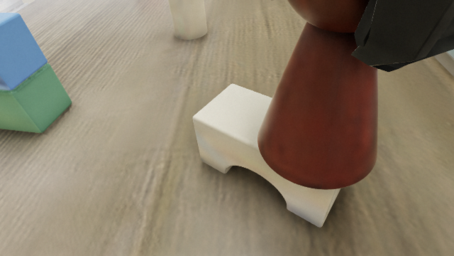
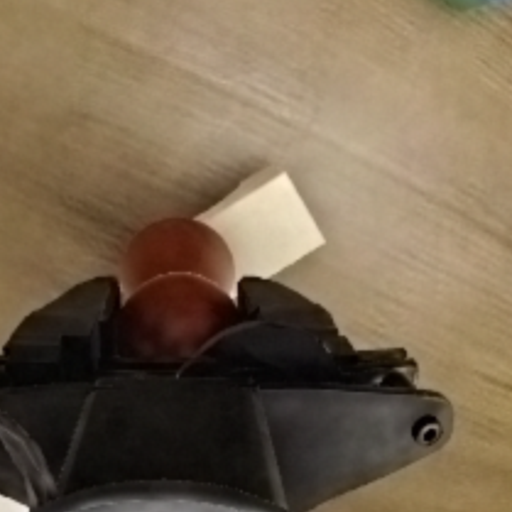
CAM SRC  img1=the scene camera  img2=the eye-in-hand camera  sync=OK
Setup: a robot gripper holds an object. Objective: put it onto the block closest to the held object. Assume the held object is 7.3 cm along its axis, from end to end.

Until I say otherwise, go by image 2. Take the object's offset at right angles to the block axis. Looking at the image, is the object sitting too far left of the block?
Yes

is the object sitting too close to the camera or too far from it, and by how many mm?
too far from the camera, 2.6 mm

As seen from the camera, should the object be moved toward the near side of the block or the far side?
near
